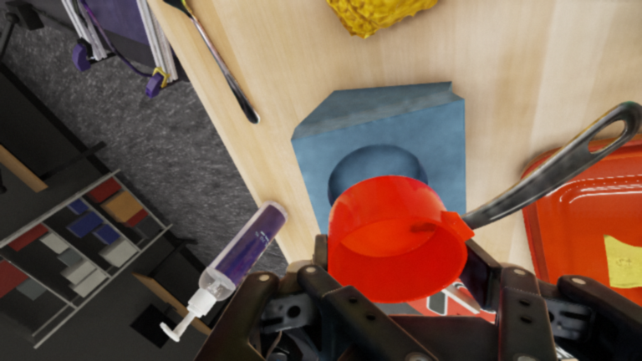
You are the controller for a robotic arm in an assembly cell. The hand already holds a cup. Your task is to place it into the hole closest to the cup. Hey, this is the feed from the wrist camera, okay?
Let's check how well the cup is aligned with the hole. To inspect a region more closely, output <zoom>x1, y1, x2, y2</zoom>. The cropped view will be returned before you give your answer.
<zoom>290, 90, 490, 290</zoom>
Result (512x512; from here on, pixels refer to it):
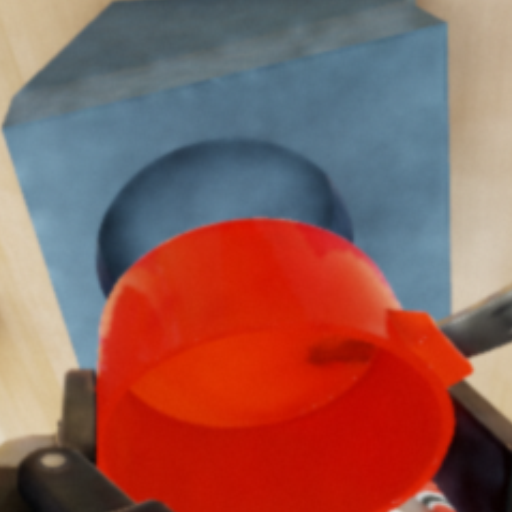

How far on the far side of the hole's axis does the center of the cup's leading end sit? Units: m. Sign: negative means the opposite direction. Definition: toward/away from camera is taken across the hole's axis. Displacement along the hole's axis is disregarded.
-0.0010

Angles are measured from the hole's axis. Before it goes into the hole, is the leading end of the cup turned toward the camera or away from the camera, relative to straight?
toward

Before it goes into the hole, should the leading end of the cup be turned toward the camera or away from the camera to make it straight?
away
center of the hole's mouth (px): [222, 257]
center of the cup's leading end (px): [242, 331]
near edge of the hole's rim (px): [191, 144]
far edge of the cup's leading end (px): [267, 419]
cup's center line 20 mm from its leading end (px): [255, 393]
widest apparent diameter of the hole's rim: 259 px
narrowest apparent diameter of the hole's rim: 217 px
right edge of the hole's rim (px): [352, 223]
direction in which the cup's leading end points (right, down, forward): [0.04, -0.59, 0.81]
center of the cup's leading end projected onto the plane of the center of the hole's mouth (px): [221, 255]
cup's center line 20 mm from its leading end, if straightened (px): [257, 385]
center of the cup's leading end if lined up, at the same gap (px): [244, 333]
